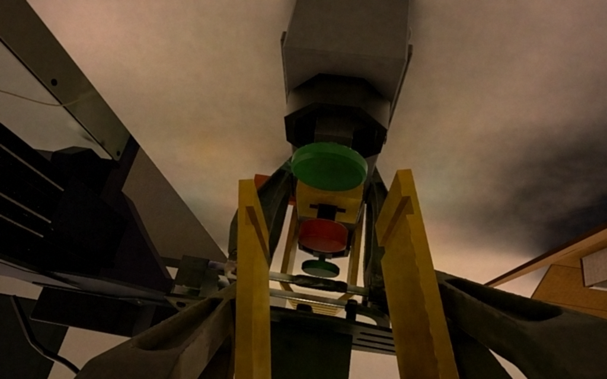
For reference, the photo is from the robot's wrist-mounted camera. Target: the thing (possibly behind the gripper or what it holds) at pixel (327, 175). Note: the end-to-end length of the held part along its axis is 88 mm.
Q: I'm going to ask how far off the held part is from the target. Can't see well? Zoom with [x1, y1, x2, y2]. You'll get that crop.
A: [160, 19, 520, 379]
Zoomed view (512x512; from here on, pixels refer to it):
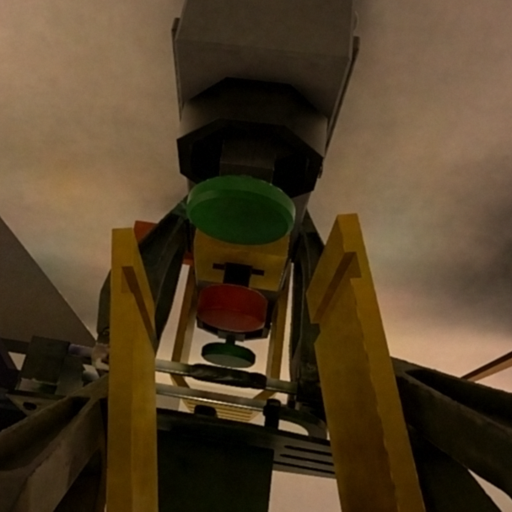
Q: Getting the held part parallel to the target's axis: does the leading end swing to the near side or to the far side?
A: Near side
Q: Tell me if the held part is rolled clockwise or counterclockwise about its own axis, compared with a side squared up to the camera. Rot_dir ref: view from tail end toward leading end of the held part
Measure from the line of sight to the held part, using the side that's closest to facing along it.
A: Clockwise
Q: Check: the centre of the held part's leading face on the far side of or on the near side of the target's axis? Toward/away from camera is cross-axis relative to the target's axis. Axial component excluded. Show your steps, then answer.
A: Leading end at (232, 264), target at (238, 222)
Gap along the axis ≈ 14.4 mm
Pushed straight on, it lands at (239, 220)
Its miss has a component of 2.8 px to the near side
Scale that way ≈ 1.62 px/mm
Offset = 2.8 / 1.62 = 1.7 mm
=> Near side
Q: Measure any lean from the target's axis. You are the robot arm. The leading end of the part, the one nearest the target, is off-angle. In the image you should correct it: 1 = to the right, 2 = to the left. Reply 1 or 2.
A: 1
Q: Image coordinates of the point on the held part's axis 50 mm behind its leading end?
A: (250, 455)
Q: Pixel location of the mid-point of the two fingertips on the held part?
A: (244, 397)
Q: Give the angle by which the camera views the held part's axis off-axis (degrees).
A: 65°
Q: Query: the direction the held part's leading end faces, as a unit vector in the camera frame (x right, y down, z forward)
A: [-0.06, -0.88, 0.46]
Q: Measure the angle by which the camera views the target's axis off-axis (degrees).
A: 62°
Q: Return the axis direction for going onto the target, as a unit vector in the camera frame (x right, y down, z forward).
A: [0.17, -0.89, 0.43]
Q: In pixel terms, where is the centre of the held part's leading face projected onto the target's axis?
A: (231, 267)
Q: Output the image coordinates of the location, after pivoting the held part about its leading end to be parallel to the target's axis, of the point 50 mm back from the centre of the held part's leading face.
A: (202, 453)
